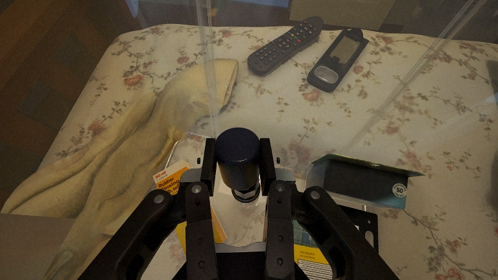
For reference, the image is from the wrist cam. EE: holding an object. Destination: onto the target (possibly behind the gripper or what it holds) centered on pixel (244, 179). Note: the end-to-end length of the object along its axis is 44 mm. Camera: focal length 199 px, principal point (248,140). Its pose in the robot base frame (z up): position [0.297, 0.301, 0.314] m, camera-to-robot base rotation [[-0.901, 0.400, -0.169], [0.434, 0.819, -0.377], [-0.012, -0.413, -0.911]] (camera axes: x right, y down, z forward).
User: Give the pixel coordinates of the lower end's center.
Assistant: (240,172)

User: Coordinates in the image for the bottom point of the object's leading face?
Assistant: (239,190)

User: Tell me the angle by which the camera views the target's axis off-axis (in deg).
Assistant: 13°

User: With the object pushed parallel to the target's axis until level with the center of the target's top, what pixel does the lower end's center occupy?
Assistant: (241,177)

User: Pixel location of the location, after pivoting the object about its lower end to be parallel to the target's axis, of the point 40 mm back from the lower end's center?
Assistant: (237,157)

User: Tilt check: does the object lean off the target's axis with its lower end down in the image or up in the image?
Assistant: Down

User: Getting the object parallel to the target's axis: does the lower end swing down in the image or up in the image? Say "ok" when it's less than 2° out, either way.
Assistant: Up

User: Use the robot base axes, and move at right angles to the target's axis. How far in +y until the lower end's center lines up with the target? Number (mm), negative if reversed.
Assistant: 3

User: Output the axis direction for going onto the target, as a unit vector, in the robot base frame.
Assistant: [0.00, 0.00, -1.00]

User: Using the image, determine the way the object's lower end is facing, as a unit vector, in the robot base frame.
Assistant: [0.09, 0.21, -0.97]

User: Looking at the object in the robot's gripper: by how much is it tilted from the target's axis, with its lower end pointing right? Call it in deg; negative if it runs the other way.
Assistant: 1

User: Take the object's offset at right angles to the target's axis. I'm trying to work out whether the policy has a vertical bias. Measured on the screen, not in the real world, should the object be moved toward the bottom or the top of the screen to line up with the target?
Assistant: Bottom

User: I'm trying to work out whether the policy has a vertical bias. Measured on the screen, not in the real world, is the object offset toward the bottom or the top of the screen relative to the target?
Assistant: Top
